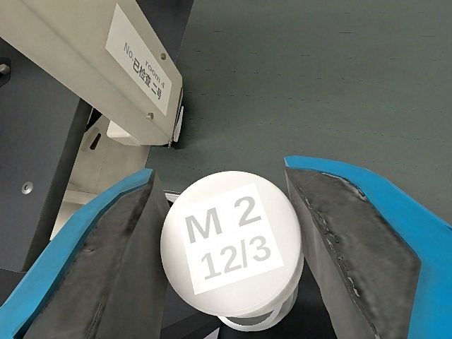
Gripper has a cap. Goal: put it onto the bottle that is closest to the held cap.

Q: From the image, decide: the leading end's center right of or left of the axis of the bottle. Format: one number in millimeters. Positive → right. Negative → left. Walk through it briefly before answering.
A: Leading end at x=243, y=251, bottle at x=245, y=288
Gap along the axis ≈ 35.9 mm
Pushed straight on, it lands at x=253, y=255
Its miss has a component of 9.3 px right
Scale that way ≈ 2.15 px/mm
Offset = 9.3 / 2.15 = 4.3 mm
Final answer: 4.3

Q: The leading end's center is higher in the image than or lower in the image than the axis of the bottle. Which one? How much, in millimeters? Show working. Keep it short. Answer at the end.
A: Leading end at x=243, y=251, bottle at x=245, y=288
Gap along the axis ≈ 35.9 mm
Pushed straight on, it lands at x=253, y=255
Its miss has a component of 33.2 px up in the image
Scale that way ≈ 2.29 px/mm
Offset = 33.2 / 2.29 = 14.5 mm
Final answer: higher, 14.5 mm

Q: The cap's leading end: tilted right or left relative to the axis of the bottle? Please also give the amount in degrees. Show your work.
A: Leading end at x=243, y=251
20 mm back along its center line: x=231, y=240
If it were straight, that would be at x=234, y=249
The difference has a component of 2.4 px left
At about 3.38 px/mm, that's 2.4 / 3.38 = 0.7 mm
Its back end leans asin(0.7 / 20) = 2° that way, so its leading end points right
Final answer: right, 2°

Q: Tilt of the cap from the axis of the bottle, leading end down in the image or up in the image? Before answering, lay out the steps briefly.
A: Leading end at x=243, y=251
20 mm back along its center line: x=231, y=240
If it were straight, that would be at x=234, y=249
The difference has a component of 8.4 px up in the image
At about 3.54 px/mm, that's 8.4 / 3.54 = 2.4 mm
Its back end leans asin(2.4 / 20) = 7° that way, so its leading end points down in the image
Final answer: down

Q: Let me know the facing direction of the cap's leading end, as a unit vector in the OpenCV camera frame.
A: [0.22, 0.42, 0.88]

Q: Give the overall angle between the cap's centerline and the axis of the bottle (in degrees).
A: 7°
